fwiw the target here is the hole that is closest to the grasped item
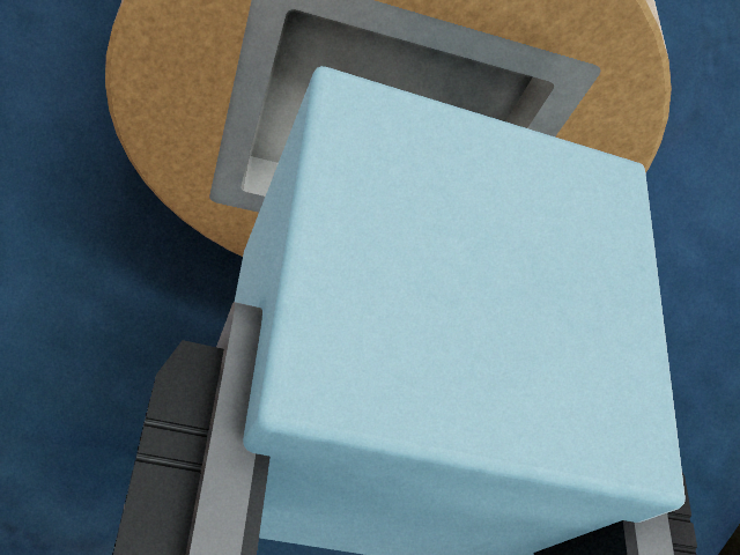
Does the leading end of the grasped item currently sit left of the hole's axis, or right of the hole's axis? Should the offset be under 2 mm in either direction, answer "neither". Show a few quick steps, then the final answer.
Leading end at [423, 210], hole at [383, 141]
Gap along the axis ≈ 31.4 mm
Pushed straight in, it lands at [425, 78]
Its miss has a component of 38.9 px right
Scale that way ≈ 5.15 px/mm
Offset = 38.9 / 5.15 = 7.6 mm
Answer: Right

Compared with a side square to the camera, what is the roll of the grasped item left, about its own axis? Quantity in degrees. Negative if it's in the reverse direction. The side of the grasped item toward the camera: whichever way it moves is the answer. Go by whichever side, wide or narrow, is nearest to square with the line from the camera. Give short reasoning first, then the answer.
Across its leading end, its midline runs from [274, 170] to [559, 247]
Square to the camera, that would run from [271, 202] to [578, 218]
So it's rolled about 20° right
Answer: -20

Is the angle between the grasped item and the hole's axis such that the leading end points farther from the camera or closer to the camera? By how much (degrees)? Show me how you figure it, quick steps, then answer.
Leading end at [423, 210]
30 mm back along its center line: [413, 379]
If it were straight, that would be at [420, 374]
The difference has a component of 6.0 px farther from the camera
At about 3.25 px/mm, that's 6.0 / 3.25 = 1.8 mm
Its back end leans asin(1.8 / 30) = 3° that way, so its leading end points closer to the camera
Answer: Closer, 3°

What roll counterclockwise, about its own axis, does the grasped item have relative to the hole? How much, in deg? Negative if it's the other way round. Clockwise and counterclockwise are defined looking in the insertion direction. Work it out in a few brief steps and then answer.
Across its leading end, its midline runs from [274, 170] to [559, 247]
Matched to the hole, that would run from [273, 173] to [561, 244]
So it's rolled about 2° clockwise
Answer: -2

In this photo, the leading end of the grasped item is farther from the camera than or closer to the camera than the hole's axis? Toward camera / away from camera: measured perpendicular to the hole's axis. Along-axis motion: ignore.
Closer

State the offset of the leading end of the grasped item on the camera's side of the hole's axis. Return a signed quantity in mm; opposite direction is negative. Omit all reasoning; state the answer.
16.9

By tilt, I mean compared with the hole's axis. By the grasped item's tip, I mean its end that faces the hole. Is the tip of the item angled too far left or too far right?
Too far right
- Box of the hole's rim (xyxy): [239, 7, 557, 239]
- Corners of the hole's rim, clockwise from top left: [287, 7], [557, 83], [453, 239], [239, 190]
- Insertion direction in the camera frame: [0.05, -0.82, 0.56]
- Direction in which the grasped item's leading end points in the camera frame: [0.08, -0.86, 0.51]
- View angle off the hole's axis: 46°
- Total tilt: 4°
